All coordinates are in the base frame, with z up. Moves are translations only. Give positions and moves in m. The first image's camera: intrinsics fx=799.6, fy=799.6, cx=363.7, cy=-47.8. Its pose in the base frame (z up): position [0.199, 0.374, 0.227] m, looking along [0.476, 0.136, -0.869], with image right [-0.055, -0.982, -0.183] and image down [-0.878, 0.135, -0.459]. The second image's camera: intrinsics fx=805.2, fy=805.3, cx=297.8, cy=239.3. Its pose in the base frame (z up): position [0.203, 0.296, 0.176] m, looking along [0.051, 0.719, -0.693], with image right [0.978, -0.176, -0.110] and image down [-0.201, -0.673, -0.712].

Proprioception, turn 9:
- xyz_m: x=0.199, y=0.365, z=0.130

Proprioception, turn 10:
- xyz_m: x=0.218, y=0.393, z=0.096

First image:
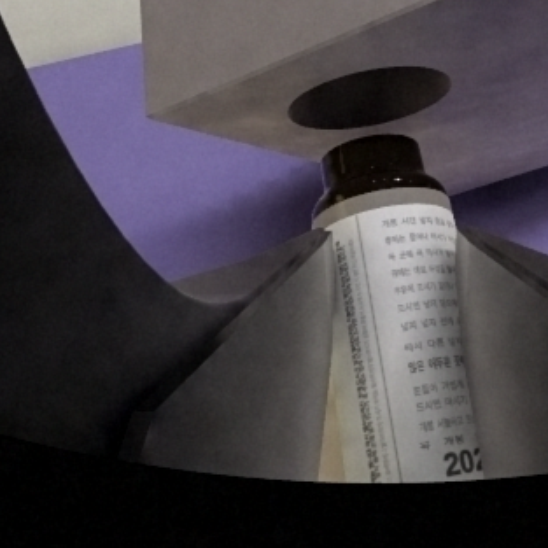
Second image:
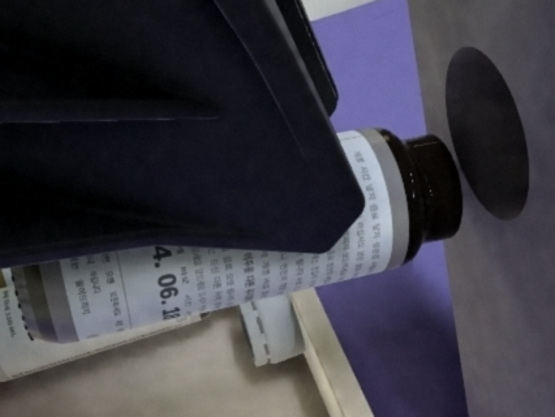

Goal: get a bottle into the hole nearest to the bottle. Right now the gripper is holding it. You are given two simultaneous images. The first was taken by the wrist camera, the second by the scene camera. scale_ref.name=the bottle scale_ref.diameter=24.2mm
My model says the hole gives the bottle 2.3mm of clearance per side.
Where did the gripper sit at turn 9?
x=0.199, y=0.365, z=0.130
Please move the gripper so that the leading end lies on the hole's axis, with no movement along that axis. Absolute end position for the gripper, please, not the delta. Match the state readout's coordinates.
x=0.218, y=0.390, z=0.107
